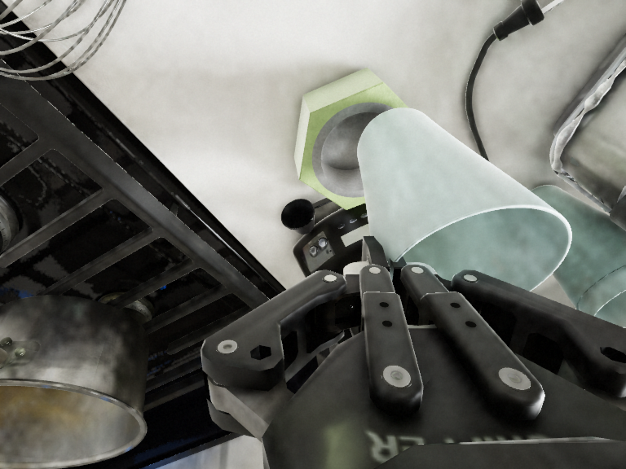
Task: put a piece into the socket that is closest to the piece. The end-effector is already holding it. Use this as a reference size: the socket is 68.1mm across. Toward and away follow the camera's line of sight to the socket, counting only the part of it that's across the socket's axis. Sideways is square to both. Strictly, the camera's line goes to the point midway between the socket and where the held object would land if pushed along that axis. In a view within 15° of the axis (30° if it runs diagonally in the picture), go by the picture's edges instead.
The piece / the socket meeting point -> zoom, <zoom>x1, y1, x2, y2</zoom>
<zoom>260, 0, 540, 280</zoom>
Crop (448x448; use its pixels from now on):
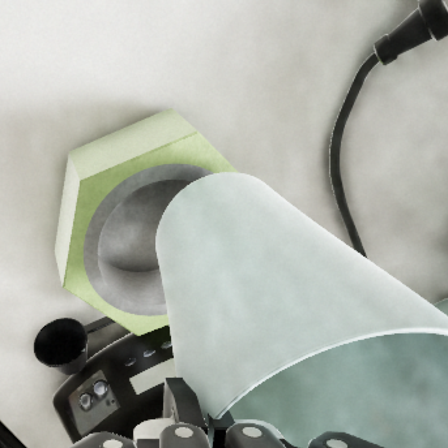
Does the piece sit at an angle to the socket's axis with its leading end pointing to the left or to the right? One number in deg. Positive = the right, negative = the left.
4
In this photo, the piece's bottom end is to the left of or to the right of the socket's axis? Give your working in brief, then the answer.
Leading end at [214, 229], socket at [164, 247]
Gap along the axis ≈ 11.1 mm
Pushed straight in, it lands at [206, 219]
Its miss has a component of 50.9 px to the right
Scale that way ≈ 2.1 px/mm
Offset = 50.9 / 2.1 = 24.2 mm
Answer: Right
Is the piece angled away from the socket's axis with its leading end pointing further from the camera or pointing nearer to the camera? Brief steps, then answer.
Leading end at [214, 229]
50 mm back along its center line: [249, 290]
If it were straight, that would be at [256, 281]
The difference has a component of 4.1 px further from the camera
At about 1.9 px/mm, that's 4.1 / 1.9 = 2.2 mm
Its tail end leans asin(2.2 / 50) = 3° that way, so its leading end points nearer to the camera
Answer: Nearer
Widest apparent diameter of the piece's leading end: 127 px
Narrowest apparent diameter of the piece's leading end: 98 px
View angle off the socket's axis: 31°
